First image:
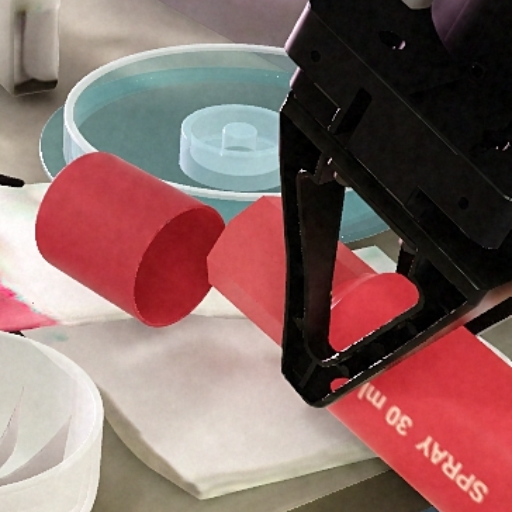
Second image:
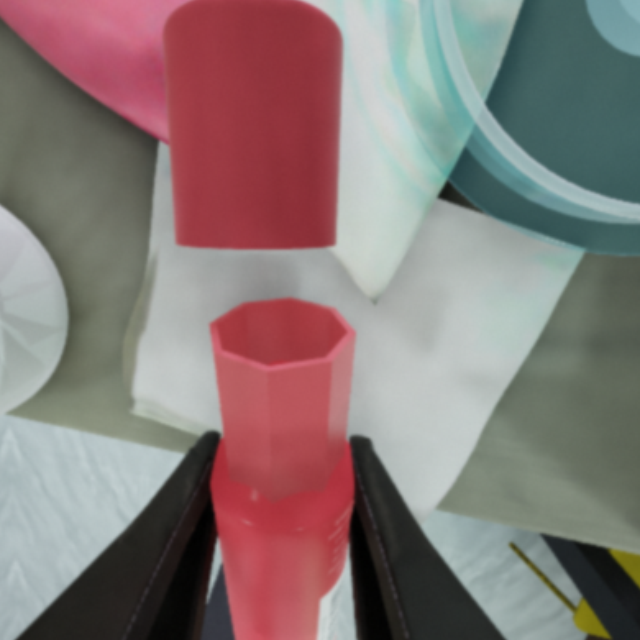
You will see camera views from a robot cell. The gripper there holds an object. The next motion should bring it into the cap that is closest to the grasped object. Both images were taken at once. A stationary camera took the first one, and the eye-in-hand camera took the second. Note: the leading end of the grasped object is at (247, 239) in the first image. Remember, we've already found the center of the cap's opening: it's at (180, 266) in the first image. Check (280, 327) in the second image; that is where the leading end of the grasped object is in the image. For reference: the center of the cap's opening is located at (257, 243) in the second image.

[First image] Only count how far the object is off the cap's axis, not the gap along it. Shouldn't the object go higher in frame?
No

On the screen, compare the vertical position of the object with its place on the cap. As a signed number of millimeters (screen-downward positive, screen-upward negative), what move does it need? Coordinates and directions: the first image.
+14.2 mm

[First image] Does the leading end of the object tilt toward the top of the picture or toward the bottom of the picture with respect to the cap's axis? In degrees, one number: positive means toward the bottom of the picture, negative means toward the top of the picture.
-11

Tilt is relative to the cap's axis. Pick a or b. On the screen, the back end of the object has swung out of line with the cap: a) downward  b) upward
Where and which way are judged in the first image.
a

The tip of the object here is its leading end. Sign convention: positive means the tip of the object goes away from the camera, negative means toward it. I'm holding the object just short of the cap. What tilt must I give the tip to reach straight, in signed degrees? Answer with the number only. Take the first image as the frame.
7

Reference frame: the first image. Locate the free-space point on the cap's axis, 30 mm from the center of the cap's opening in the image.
(267, 317)

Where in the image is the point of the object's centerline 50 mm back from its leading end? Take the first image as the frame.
(392, 366)

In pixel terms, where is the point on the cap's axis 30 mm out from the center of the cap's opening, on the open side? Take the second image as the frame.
(258, 372)

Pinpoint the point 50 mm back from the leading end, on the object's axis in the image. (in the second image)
(283, 496)

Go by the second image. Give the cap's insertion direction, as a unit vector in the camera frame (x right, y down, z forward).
[0.01, -0.96, -0.28]

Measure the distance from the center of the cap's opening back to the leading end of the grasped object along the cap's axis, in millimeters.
15.0 mm

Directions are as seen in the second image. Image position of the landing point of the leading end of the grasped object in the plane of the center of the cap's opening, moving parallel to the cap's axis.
(281, 248)

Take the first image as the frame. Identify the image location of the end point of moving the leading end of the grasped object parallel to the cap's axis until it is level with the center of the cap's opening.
(204, 215)

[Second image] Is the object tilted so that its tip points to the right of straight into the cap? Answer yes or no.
no

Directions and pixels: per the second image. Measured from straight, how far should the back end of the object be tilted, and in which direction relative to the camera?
13°, toward the camera

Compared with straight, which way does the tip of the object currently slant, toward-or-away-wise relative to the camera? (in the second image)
Toward the camera
